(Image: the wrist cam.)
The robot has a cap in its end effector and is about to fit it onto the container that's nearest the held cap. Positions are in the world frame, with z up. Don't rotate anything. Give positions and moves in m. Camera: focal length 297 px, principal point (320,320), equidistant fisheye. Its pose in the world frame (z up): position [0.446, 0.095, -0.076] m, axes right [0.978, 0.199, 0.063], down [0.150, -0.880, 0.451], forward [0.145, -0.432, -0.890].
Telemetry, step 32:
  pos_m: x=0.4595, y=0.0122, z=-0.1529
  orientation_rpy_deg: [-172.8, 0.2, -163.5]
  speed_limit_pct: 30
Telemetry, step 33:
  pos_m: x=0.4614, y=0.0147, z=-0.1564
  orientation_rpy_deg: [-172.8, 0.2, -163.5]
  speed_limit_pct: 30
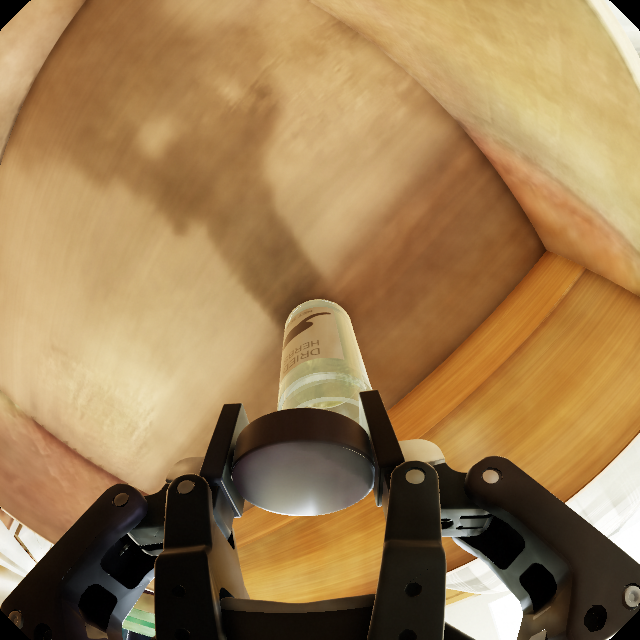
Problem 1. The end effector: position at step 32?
x=0.4595, y=0.0122, z=-0.1529
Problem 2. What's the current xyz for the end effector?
x=0.4614, y=0.0147, z=-0.1564
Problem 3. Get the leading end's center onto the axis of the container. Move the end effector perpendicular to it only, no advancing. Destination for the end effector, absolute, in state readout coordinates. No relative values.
x=0.4734, y=0.0066, z=-0.1564
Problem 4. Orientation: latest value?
[-172.8, 0.2, -163.5]
